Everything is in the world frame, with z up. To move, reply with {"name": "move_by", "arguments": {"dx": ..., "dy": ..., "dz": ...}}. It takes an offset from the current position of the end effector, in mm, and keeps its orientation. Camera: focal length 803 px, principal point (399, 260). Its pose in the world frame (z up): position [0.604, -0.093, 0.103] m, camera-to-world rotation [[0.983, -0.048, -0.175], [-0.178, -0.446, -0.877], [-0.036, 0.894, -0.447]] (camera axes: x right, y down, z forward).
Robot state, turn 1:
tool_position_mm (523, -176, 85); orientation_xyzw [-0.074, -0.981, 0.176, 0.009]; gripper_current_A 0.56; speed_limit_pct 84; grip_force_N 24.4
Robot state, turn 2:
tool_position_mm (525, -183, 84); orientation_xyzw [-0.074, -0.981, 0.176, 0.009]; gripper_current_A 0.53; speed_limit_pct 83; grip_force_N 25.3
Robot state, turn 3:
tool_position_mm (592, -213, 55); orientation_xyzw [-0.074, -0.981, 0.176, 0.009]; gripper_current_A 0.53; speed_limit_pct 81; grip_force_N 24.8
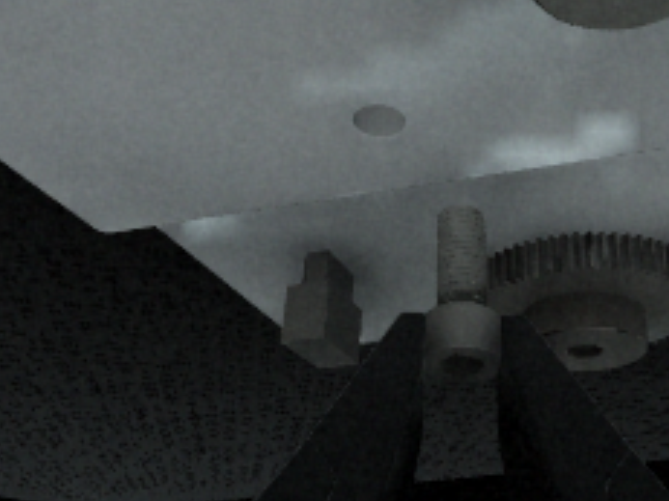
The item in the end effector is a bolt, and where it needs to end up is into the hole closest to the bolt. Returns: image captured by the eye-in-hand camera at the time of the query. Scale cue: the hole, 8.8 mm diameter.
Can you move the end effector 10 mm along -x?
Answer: {"name": "move_by", "arguments": {"dx": -10, "dy": 0, "dz": 0}}
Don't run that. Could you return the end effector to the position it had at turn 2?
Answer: {"name": "move_by", "arguments": {"dx": -67, "dy": 30, "dz": 29}}
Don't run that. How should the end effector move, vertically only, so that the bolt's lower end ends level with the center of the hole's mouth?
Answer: {"name": "move_by", "arguments": {"dx": 0, "dy": 0, "dz": -14}}
